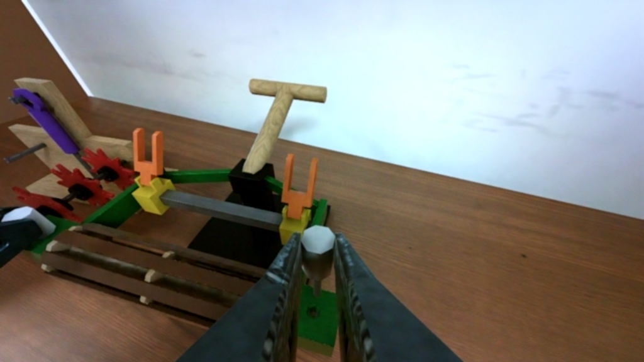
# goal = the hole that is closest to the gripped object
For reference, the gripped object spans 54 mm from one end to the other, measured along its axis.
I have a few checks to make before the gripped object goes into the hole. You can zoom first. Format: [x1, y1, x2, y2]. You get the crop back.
[270, 250, 370, 350]
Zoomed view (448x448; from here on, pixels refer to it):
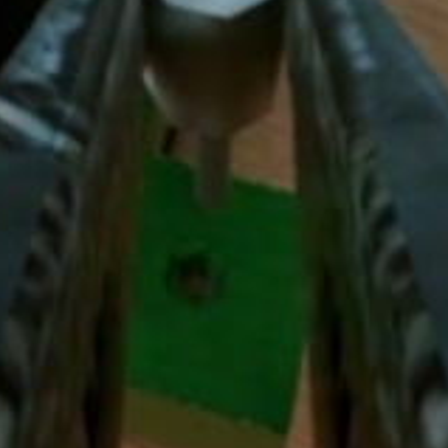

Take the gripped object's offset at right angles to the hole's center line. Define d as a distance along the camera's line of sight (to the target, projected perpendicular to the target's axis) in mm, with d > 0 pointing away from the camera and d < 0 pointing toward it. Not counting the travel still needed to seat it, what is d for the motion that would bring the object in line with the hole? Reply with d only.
-3.8

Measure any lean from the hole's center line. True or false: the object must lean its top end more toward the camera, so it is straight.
True

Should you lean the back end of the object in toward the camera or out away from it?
toward

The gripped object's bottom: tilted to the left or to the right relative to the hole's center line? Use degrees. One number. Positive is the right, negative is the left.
0

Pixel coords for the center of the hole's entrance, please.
(194, 275)

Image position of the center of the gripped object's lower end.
(212, 207)

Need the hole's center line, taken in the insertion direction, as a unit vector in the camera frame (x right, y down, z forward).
[-0.03, 0.75, 0.66]

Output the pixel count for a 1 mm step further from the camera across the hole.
8.2

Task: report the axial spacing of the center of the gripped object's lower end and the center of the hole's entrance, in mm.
13.2 mm

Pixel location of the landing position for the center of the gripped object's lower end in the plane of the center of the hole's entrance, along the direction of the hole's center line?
(210, 244)

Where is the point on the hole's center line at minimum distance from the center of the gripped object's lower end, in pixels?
(194, 239)

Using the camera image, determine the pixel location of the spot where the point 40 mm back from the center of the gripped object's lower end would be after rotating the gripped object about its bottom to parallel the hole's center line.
(217, 52)
